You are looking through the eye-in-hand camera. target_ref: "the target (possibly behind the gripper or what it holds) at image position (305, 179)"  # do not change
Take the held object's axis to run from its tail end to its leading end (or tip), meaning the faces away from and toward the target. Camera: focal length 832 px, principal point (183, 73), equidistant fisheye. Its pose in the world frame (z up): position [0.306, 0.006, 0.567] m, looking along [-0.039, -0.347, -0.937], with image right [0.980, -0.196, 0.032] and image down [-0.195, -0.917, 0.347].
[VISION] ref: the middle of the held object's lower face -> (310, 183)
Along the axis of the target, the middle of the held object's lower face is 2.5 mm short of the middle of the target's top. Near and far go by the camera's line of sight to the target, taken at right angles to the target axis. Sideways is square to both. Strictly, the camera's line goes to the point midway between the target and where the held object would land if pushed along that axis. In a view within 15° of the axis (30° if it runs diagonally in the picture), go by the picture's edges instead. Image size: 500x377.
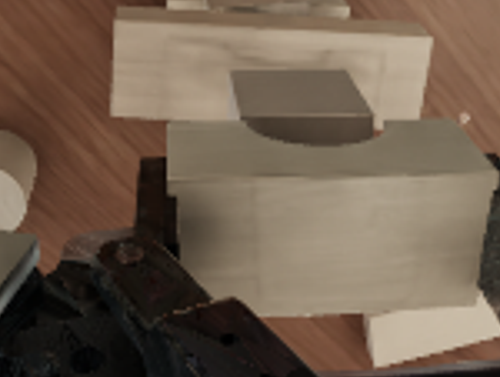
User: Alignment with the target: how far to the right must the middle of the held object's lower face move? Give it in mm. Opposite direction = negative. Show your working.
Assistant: Leading end at (310, 183), target at (305, 179)
Gap along the axis ≈ 2.5 mm
Pushed straight on, it lands at (308, 177)
Its miss has a component of 3.5 px to the right
Scale that way ≈ 4.63 px/mm
Offset = 3.5 / 4.63 = 0.8 mm
=> -0.8

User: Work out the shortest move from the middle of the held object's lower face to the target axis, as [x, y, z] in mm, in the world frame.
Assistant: [-0.7, -0.3, 0.0]

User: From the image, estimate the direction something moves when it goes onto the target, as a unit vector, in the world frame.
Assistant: [0.00, 0.00, -1.00]

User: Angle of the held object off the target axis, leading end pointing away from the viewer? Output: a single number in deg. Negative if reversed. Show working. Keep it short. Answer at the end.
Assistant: Leading end at (310, 183)
20 mm back along its center line: (327, 226)
If it were straight, that would be at (327, 231)
The difference has a component of 4.9 px toward the viewer
At about 4.33 px/mm, that's 4.9 / 4.33 = 1.1 mm
Its tail end leans asin(1.1 / 20) = 3° that way, so its leading end points away from the viewer
=> 3

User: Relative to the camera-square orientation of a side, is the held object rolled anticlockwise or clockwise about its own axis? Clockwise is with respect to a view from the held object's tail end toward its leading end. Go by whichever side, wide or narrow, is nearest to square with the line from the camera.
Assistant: Clockwise

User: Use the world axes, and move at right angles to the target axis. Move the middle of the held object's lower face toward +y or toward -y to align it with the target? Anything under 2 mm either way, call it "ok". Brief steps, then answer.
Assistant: Move to the right ≈ -0.8 mm, along [0.99, 0.17, 0.00]
Move away from the viewer ≈ 0.2 mm, along [0.17, -0.99, 0.00]
y: -0.8 × 0.17 + 0.2 × -0.99 = -0.3 mm
=> ok
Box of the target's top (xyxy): [236, 113, 377, 241]
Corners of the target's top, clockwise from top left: (238, 117), (377, 113), (365, 236), (236, 241)
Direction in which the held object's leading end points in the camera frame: [-0.02, -0.29, 0.96]
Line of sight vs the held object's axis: 27°
